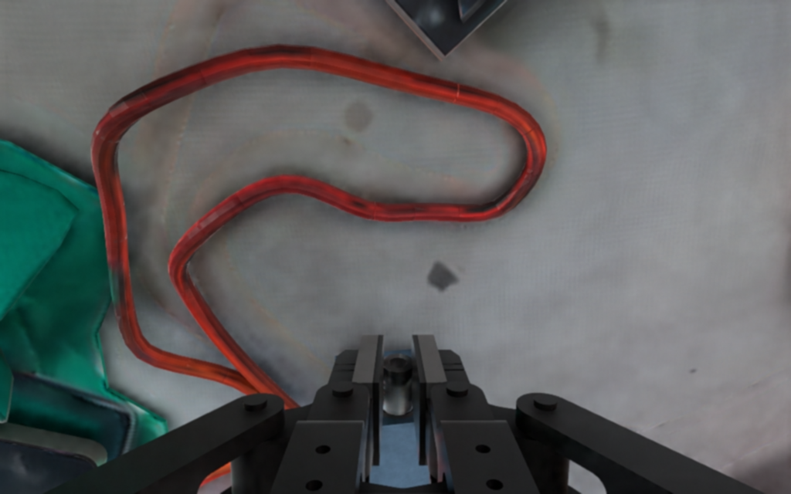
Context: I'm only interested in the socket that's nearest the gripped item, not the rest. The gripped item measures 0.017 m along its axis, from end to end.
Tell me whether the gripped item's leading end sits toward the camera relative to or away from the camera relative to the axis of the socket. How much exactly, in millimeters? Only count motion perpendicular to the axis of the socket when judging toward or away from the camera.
5.5 mm toward
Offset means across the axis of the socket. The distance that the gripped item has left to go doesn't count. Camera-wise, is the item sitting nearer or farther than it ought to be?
nearer
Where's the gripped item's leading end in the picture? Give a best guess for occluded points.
(397, 407)
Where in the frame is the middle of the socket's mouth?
(397, 401)
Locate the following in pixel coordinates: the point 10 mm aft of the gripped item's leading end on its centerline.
(397, 381)
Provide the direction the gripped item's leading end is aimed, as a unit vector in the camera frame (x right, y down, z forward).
[0.00, 0.94, 0.35]
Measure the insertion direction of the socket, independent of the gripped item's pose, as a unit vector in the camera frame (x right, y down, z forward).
[0.00, 0.94, 0.34]
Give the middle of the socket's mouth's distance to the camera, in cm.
17.2 cm
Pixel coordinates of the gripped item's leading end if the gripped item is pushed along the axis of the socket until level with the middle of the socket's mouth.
(397, 412)
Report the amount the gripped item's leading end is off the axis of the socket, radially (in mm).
5.5
